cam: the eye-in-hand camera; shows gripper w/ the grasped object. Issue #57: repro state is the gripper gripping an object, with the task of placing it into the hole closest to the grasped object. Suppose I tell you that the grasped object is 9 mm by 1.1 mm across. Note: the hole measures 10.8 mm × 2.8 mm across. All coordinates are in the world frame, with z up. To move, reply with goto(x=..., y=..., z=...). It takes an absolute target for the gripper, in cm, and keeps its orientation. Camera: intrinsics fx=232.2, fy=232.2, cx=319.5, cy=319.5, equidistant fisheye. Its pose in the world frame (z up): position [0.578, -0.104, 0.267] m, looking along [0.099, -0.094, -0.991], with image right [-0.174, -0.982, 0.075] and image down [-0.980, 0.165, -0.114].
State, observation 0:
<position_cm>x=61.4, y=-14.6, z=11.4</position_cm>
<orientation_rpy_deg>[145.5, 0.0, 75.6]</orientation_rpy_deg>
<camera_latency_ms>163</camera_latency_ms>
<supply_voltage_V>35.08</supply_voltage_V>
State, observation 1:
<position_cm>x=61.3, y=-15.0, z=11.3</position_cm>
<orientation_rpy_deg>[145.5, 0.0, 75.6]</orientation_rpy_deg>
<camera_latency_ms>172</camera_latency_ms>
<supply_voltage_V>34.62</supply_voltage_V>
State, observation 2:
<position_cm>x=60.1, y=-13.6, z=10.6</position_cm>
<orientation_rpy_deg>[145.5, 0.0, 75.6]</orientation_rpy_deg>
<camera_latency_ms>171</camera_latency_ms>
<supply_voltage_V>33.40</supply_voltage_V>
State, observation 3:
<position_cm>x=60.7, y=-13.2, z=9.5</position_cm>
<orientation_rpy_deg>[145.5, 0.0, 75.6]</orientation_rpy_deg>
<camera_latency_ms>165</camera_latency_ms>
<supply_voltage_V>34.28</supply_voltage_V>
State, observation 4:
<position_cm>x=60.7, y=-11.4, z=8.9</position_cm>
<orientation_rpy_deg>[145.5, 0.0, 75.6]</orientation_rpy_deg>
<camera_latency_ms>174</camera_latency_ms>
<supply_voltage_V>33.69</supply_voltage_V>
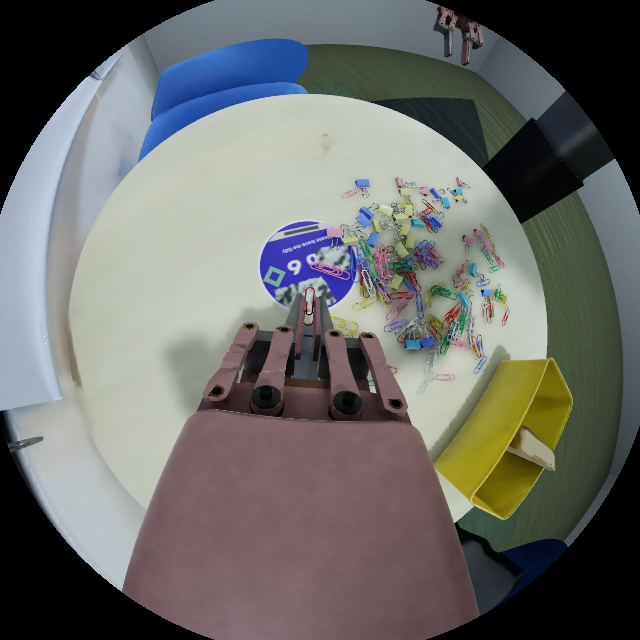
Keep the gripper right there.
goto(x=60.7, y=-11.4, z=8.9)

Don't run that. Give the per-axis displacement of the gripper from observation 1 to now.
x=-0.6, y=3.6, z=-2.4
